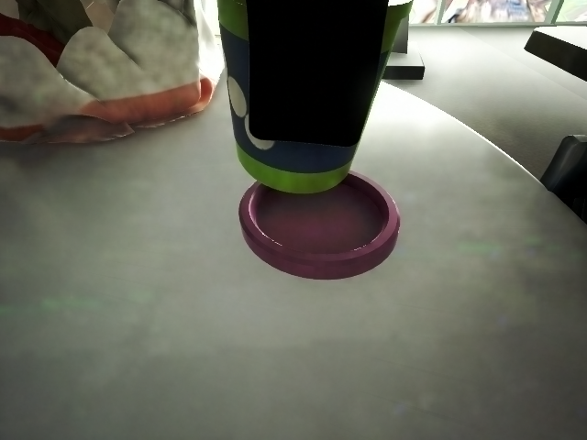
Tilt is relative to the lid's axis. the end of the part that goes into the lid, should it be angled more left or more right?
right

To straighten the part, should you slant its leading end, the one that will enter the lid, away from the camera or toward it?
toward

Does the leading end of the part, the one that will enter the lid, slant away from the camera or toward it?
away

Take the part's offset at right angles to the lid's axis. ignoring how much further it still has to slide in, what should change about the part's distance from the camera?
make it closer

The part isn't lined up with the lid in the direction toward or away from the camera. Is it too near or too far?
Too far

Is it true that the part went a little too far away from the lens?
Yes

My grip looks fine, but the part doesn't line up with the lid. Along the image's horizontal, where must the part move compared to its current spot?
To the right of it.

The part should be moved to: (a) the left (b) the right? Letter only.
b

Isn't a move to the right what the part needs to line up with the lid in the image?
Yes
